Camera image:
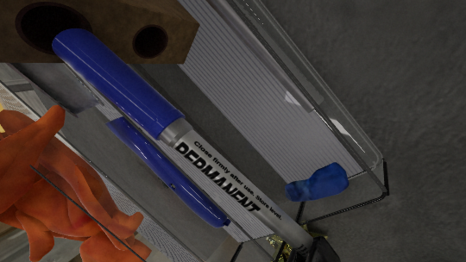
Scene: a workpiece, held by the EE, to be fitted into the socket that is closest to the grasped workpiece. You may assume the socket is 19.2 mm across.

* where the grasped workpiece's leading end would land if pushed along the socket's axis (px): [65, 35]
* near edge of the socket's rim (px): [33, 7]
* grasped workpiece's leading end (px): [75, 44]
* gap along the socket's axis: 4.7 mm
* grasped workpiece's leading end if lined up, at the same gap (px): [69, 40]
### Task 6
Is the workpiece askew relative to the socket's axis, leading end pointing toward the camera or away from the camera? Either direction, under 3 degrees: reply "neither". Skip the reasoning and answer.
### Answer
toward
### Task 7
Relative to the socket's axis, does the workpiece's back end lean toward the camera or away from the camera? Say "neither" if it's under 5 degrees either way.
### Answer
away
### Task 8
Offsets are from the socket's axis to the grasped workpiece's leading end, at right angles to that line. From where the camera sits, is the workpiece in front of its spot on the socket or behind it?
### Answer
behind
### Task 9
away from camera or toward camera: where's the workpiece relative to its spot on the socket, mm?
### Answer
away from camera, 2.1 mm
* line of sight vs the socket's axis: 42.8 degrees
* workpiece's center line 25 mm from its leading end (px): [130, 92]
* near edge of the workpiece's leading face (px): [60, 30]
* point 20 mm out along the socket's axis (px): [100, 70]
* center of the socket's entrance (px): [59, 31]
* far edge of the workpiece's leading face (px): [87, 55]
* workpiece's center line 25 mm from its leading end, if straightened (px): [123, 89]
